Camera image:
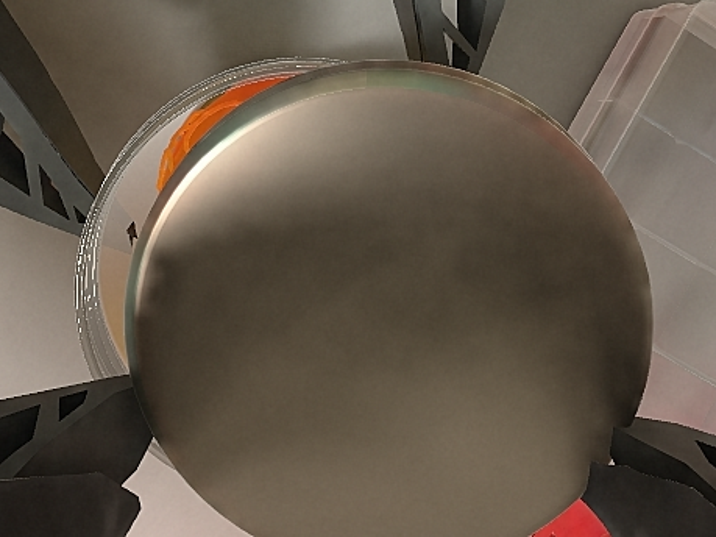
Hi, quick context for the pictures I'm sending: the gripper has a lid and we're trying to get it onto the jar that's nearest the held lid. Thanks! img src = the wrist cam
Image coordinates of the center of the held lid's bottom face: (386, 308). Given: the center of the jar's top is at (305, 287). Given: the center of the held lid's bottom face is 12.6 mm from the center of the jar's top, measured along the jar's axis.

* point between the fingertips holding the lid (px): (378, 439)
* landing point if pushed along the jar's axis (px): (375, 282)
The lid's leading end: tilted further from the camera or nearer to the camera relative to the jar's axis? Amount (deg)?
2.4° nearer
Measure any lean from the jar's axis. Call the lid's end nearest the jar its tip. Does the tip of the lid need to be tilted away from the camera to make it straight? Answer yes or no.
yes
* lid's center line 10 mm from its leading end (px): (386, 339)
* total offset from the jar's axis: 13.0 mm
